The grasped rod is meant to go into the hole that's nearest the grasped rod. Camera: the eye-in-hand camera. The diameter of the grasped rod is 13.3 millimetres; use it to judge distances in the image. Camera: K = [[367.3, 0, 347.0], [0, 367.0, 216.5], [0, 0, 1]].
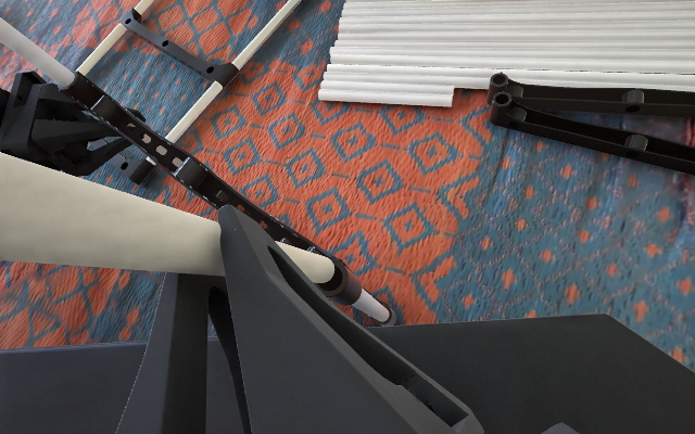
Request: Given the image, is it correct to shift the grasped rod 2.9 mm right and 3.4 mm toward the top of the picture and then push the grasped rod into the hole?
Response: Not yet. That move goes the wrong way. Tilt the grasped rod's back end 10 degrees toward the top of the picture, pivoting on its leading end. Shift the grasped rod 2.9 mm right and 3.4 mm toward the bottom of the picture. Then guide it straight in.

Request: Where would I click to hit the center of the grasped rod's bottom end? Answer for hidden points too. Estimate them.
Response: (321, 269)

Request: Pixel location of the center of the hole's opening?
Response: (329, 277)

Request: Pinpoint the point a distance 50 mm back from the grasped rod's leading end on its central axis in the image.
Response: (283, 262)

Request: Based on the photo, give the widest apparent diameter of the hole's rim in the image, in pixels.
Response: 27 px

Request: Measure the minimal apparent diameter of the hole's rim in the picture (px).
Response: 25 px

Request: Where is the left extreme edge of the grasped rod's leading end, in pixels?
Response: (309, 270)

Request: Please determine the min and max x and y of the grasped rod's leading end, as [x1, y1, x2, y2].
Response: [309, 256, 334, 283]

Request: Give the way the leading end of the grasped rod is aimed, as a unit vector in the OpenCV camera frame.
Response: [0.22, 0.19, 0.96]

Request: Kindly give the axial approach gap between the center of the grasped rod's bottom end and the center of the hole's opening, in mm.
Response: 4.8 mm

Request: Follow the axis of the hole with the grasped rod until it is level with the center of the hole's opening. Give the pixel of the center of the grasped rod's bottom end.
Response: (324, 271)
